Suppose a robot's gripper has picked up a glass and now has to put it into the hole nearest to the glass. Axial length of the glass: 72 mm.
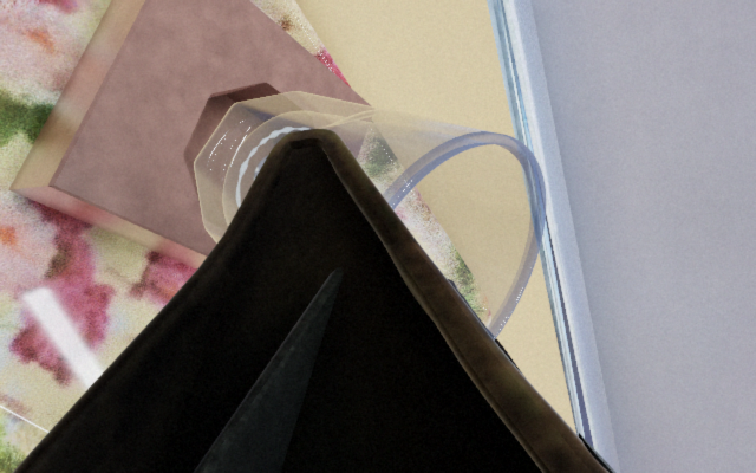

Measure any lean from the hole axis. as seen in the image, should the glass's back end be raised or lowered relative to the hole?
it should be raised.

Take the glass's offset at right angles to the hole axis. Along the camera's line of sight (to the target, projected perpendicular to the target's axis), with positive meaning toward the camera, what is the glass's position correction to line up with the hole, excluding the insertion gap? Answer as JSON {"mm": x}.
{"mm": -14.0}

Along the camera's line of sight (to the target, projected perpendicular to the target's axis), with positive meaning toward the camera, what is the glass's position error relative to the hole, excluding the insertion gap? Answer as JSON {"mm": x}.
{"mm": 14.0}

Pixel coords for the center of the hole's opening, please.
(262, 164)

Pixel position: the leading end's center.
(269, 172)

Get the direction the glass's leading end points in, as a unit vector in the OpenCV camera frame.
[-0.66, -0.40, 0.64]

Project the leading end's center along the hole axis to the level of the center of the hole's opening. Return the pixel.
(226, 176)
